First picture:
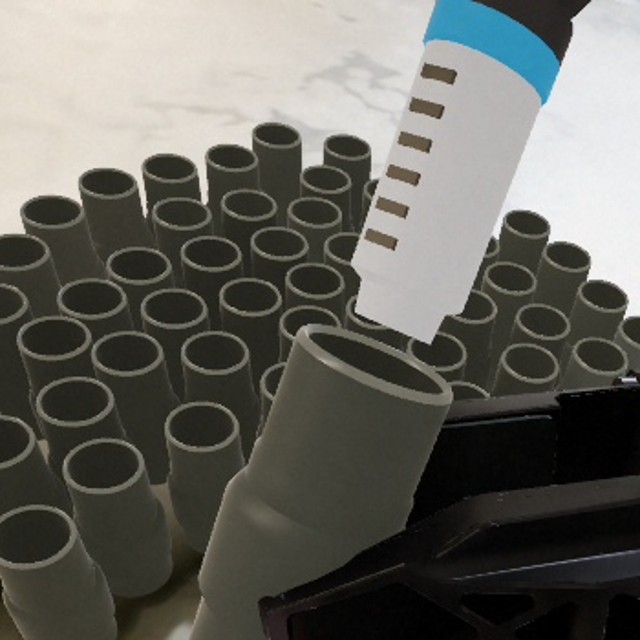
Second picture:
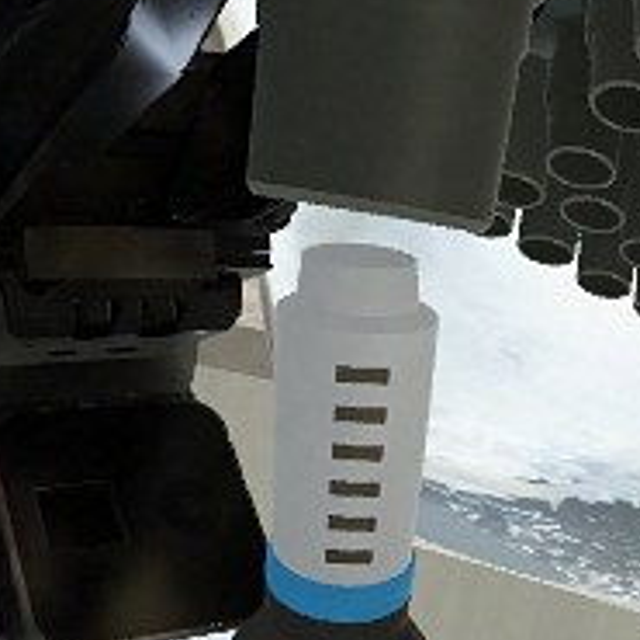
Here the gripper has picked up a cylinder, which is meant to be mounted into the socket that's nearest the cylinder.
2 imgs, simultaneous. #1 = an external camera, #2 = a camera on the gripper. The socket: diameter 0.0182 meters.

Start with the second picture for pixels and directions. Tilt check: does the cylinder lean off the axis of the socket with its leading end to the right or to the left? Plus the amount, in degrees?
5 deg left
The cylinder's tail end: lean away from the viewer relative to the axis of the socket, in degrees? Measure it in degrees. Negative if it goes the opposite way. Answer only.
8
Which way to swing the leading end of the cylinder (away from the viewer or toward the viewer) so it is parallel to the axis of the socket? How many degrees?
8 deg away
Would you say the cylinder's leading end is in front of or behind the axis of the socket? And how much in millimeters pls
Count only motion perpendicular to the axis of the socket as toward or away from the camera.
0.1 mm behind
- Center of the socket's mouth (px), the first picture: (379, 359)
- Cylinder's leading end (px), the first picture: (392, 328)
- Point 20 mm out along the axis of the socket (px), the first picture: (438, 199)
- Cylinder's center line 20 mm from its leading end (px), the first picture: (451, 165)
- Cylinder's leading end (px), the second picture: (359, 254)
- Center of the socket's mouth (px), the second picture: (368, 208)
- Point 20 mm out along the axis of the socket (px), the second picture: (336, 423)
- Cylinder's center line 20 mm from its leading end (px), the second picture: (348, 458)
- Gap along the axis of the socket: 4.2 mm
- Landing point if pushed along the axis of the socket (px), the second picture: (366, 207)
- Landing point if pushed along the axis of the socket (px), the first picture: (380, 360)
